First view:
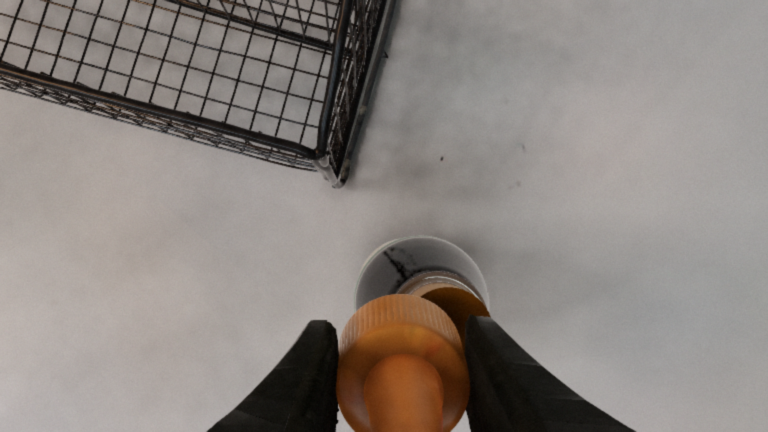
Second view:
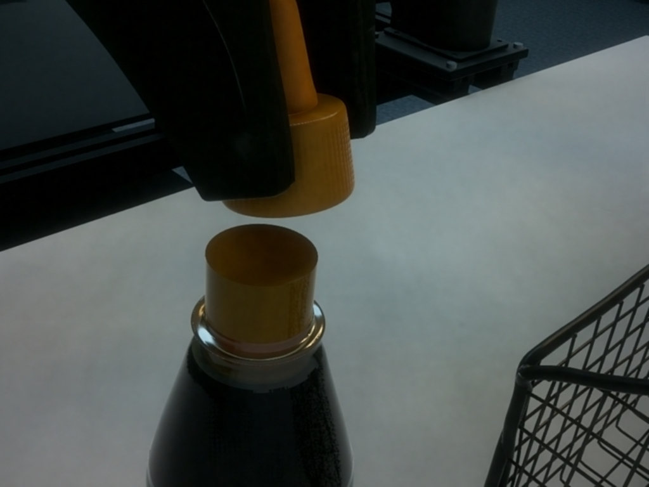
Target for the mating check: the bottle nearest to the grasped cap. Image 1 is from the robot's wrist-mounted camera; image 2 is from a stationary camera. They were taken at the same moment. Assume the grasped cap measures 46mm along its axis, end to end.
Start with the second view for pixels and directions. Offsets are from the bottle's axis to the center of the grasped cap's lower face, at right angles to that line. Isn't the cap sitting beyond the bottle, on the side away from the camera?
Yes
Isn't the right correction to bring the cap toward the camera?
Yes
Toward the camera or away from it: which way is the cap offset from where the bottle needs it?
Away
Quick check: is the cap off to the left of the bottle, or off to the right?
It's off to the right.
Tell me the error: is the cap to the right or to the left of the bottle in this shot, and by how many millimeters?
To the right, 5.0 millimeters
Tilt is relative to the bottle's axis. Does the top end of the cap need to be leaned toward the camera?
Yes
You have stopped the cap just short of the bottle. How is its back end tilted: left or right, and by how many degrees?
Left, 8.8°
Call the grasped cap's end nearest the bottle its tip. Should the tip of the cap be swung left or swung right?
It should be swung left.
